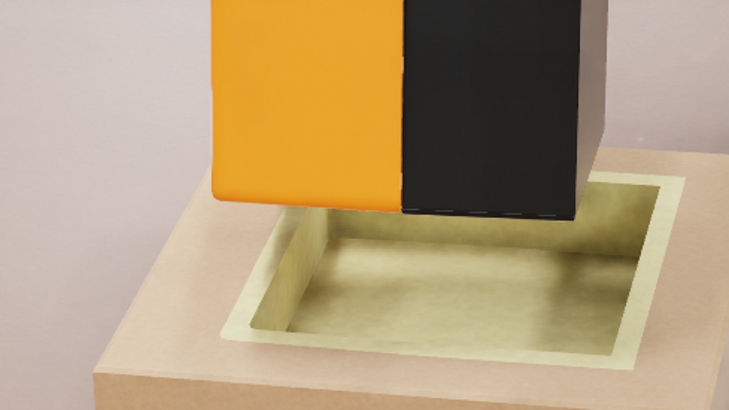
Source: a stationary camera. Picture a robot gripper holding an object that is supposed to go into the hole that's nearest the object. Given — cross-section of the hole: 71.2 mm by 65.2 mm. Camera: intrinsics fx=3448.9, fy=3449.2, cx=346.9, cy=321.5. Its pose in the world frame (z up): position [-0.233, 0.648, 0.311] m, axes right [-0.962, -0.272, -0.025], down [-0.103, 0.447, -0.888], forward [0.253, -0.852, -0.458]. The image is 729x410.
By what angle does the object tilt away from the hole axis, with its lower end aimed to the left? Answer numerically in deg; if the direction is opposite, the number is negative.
2
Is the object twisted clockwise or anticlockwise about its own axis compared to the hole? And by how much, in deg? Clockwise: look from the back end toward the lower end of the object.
3 degrees anticlockwise
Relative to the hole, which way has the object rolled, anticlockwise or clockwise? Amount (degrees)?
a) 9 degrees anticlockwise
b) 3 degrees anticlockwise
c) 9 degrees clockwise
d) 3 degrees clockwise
b
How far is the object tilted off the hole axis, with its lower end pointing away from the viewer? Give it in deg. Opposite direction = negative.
-11
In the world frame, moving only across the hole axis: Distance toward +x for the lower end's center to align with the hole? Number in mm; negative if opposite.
-6.9
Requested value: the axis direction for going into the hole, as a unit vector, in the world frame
[0.00, 0.00, -1.00]
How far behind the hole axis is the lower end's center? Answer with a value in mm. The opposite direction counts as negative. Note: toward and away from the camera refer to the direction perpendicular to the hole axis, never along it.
-3.1
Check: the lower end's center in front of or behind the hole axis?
In front
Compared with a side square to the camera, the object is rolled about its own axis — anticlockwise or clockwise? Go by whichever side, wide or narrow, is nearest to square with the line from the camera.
Clockwise
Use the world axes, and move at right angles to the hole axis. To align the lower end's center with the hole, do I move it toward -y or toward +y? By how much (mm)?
5.0 mm -y
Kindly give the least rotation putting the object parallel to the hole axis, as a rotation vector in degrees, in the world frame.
[-11, -1, 0]
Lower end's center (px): (416, 170)
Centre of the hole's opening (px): (461, 255)
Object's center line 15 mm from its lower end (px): (417, 89)
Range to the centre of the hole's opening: 63.8 cm
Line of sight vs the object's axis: 77 degrees
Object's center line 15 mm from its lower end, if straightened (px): (415, 94)
